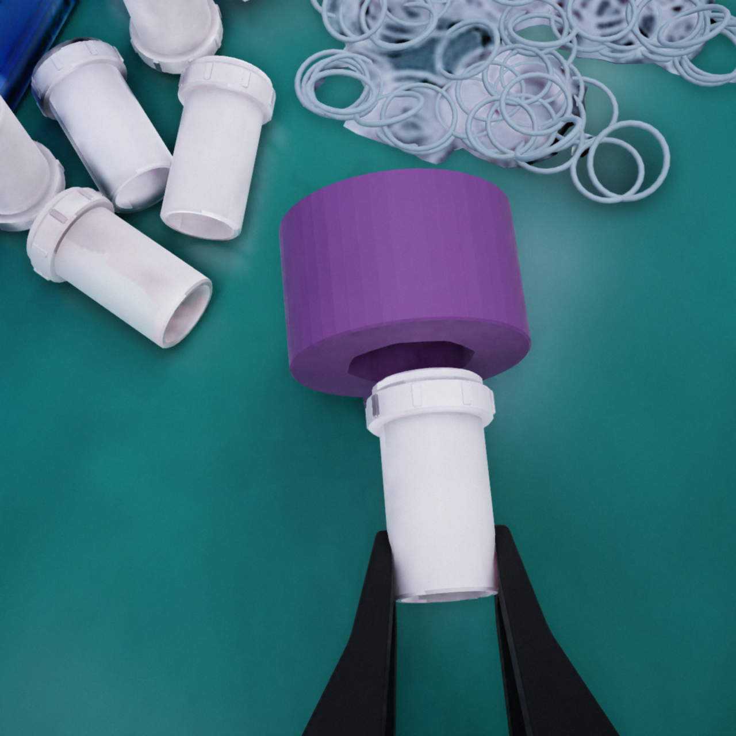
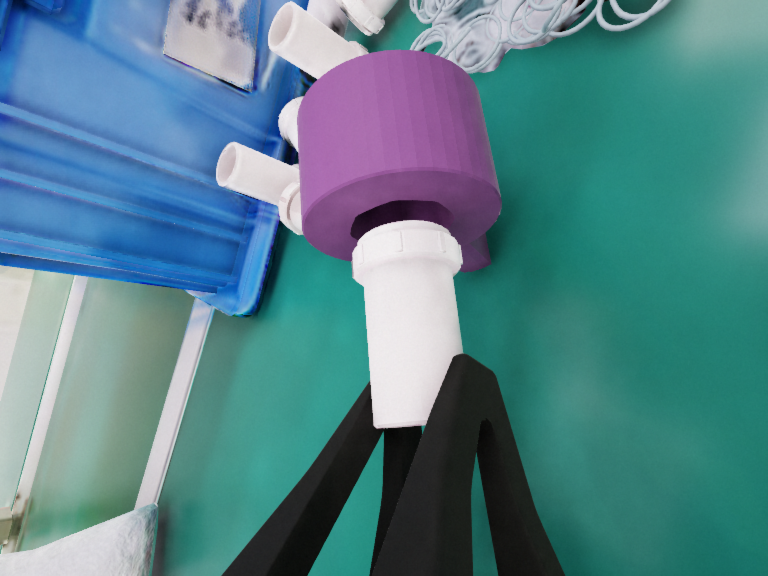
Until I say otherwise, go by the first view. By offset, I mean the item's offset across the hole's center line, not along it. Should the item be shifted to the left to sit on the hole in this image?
Yes
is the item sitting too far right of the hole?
yes
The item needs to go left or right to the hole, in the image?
Left
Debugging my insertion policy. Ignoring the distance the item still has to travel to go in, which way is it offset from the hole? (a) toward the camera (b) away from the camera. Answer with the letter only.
a
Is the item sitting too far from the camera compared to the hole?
No
